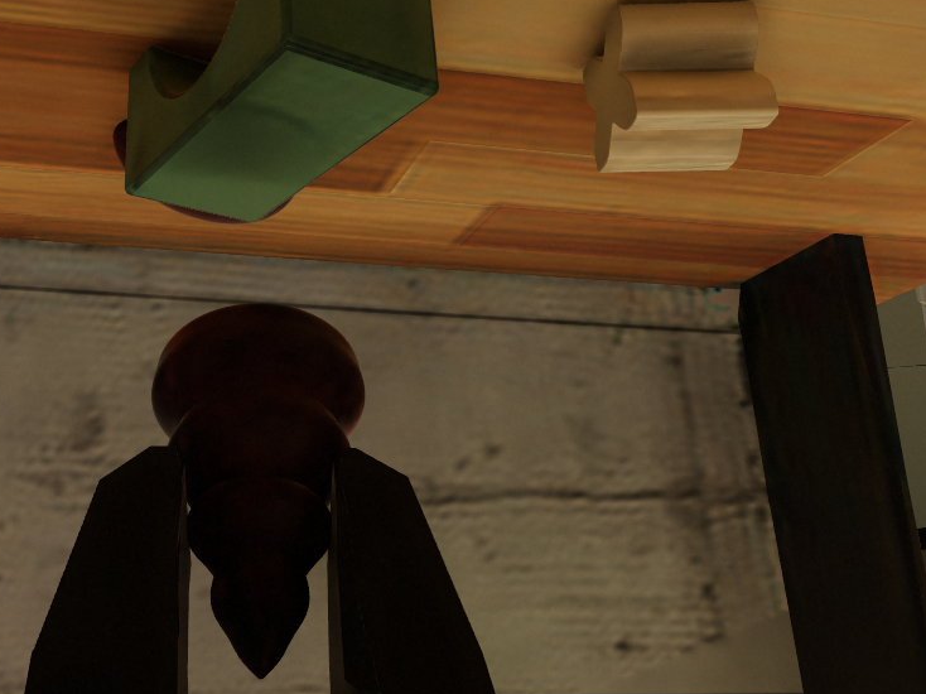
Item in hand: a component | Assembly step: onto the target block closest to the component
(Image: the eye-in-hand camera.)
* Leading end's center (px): [257, 361]
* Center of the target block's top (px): [267, 149]
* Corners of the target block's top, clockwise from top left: [121, 196], [285, 41], [444, 93], [255, 226]
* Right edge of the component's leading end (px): [350, 360]
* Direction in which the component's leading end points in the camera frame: [0.00, -0.68, 0.73]
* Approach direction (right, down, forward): [-0.01, -0.93, 0.38]
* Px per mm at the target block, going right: 5.7
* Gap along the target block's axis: 38.8 mm
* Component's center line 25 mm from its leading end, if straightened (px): [259, 518]
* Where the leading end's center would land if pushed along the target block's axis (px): [255, 149]
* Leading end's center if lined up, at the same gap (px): [271, 361]

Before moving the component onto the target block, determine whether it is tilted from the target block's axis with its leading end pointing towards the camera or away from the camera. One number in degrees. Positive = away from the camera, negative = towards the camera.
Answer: +25

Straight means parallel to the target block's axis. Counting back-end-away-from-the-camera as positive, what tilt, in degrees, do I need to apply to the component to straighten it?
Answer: 25 degrees

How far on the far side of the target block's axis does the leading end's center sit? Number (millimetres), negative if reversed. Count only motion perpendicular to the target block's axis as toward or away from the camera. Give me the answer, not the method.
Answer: -0.4

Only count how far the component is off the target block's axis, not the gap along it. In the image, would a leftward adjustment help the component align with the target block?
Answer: No

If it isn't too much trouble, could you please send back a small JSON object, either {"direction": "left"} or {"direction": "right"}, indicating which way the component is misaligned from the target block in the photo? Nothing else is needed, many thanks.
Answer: {"direction": "left"}
